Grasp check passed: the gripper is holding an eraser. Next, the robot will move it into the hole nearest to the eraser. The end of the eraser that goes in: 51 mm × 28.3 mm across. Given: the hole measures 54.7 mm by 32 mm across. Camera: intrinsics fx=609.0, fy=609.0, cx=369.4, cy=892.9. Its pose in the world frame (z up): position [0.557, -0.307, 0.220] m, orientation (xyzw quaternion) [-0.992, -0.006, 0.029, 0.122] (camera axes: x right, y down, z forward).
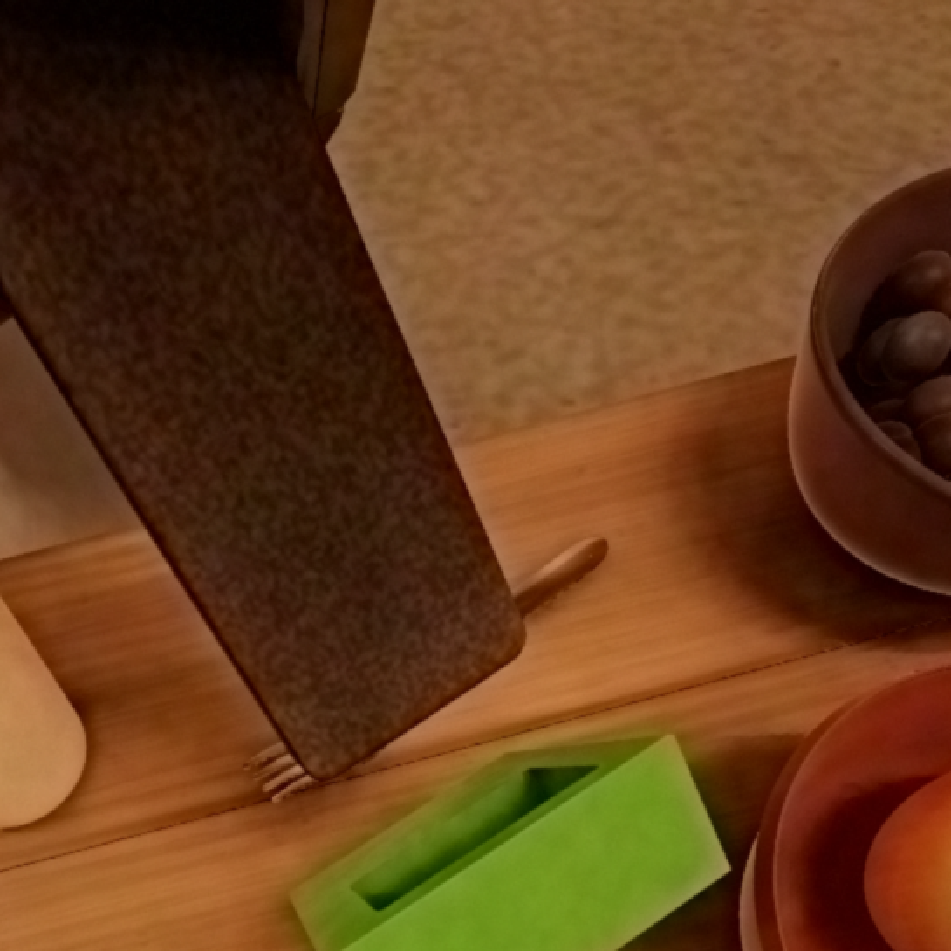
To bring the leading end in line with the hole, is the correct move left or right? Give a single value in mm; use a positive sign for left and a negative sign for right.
1.2
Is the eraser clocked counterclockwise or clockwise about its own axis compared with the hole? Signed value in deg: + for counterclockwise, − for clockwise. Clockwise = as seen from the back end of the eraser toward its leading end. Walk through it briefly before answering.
Across its leading end, its midline runs from [313, 778] to [500, 658]
Matched to the hole, that would run from [314, 779] to [496, 659]
So it's rolled about 4° clockwise
So: -4
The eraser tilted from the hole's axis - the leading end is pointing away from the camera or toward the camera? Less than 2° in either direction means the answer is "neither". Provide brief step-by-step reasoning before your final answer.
Leading end at [406, 718]
50 mm back along its center line: [277, 474]
If it were straight, that would be at [278, 486]
The difference has a component of 12.5 px toward the camera
At about 1.94 px/mm, that's 12.5 / 1.94 = 6.4 mm
Its back end leans asin(6.4 / 50) = 7° that way, so its leading end points away from the camera
So: away
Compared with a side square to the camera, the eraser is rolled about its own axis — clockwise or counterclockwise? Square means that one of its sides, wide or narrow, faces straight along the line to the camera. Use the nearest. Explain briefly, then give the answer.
Across its leading end, its midline runs from [313, 778] to [500, 658]
Square to the camera, that would run from [312, 773] to [508, 659]
So it's rolled about 13° counterclockwise
So: counterclockwise
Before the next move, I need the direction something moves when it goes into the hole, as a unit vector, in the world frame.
[0.50, -0.72, -0.48]
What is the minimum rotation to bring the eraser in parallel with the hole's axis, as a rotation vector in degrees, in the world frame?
[-6, -4, -1]
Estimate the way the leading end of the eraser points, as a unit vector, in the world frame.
[0.47, -0.65, -0.59]
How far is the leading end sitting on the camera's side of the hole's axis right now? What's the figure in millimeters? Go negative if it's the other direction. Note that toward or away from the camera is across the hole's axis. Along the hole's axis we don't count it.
-1.5
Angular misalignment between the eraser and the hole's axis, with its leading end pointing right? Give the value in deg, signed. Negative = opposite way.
-1
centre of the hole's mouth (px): [463, 831]
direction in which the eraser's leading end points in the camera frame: [0.49, 0.78, 0.39]
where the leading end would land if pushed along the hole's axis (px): [466, 827]
